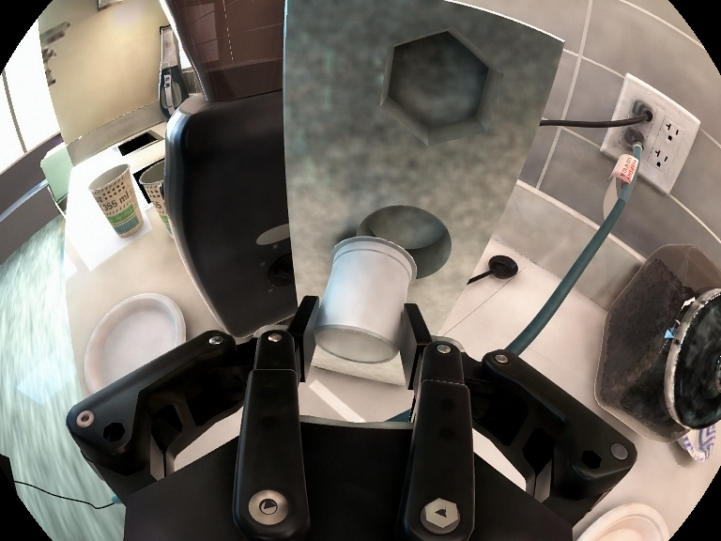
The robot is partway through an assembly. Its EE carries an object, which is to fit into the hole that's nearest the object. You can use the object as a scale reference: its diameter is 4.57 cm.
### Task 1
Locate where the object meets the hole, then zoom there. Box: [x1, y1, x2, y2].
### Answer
[220, 120, 480, 380]
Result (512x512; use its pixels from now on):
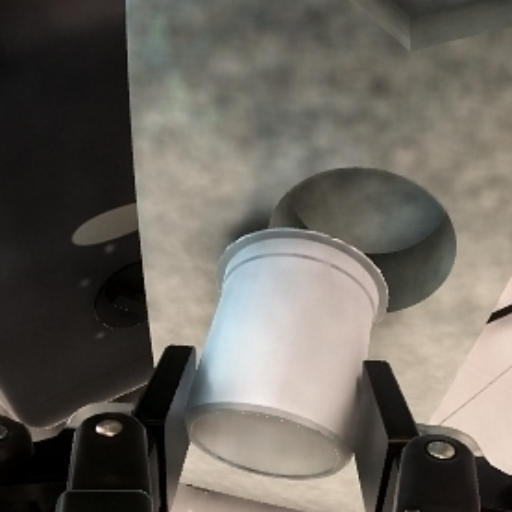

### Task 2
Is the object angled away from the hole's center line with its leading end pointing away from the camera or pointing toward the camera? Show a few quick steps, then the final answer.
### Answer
If it were straight, the object would be seen about 45° from end-on
It's seen about 51° from end-on
Its back end leans 51 - 45 = 6° away from the camera, so its leading end points toward the camera
So: toward

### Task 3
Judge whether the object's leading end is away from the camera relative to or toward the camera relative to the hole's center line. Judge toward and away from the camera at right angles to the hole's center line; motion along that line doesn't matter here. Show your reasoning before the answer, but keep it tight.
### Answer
Leading end at (301, 288), hole at (361, 248)
Gap along the axis ≈ 1.7 mm
Pushed straight in, it lands at (302, 284)
Its miss has a component of 46.0 px away from the camera
Scale that way ≈ 2.9 px/mm
Offset = 46.0 / 2.9 = 15.9 mm
So: away
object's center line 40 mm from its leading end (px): (269, 425)
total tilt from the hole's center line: 6°
